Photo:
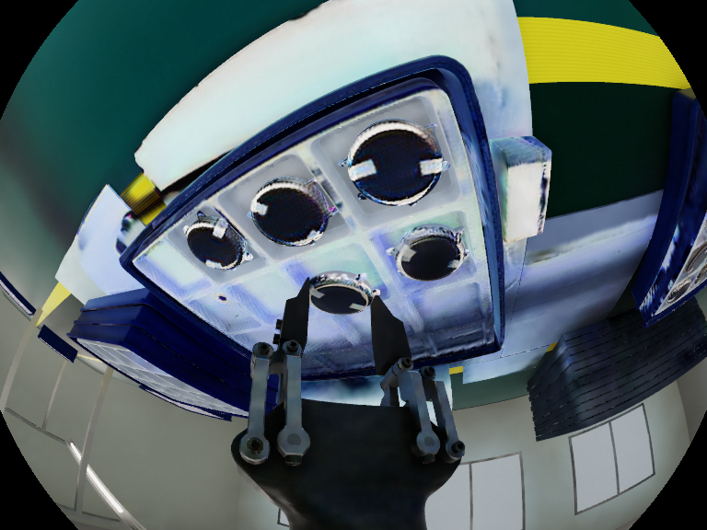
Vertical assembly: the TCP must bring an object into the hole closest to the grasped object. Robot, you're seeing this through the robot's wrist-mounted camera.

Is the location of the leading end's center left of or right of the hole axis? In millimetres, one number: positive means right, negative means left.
0.4

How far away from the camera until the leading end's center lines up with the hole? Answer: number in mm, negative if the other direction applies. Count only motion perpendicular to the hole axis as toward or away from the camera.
0.0

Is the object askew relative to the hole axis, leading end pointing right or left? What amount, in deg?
left, 1°

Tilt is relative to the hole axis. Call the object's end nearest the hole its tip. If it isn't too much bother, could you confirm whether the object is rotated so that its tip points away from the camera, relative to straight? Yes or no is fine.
No

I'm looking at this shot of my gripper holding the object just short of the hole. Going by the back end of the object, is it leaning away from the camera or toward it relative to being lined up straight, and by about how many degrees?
Away from the camera, 5°

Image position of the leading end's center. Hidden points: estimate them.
(339, 286)

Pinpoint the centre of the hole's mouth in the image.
(339, 283)

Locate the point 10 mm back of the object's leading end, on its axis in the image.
(338, 299)

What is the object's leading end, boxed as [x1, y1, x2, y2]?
[310, 268, 369, 301]

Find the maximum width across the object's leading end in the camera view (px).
60 px

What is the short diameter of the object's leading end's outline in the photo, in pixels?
32 px

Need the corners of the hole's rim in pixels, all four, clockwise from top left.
(280, 267), (359, 241), (394, 298), (325, 313)

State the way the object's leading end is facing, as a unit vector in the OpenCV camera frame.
[0.04, -0.79, 0.61]

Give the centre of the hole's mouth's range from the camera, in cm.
18.3 cm

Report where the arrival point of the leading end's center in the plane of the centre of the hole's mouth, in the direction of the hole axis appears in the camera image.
(340, 284)

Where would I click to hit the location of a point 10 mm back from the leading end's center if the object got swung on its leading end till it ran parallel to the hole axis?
(338, 298)
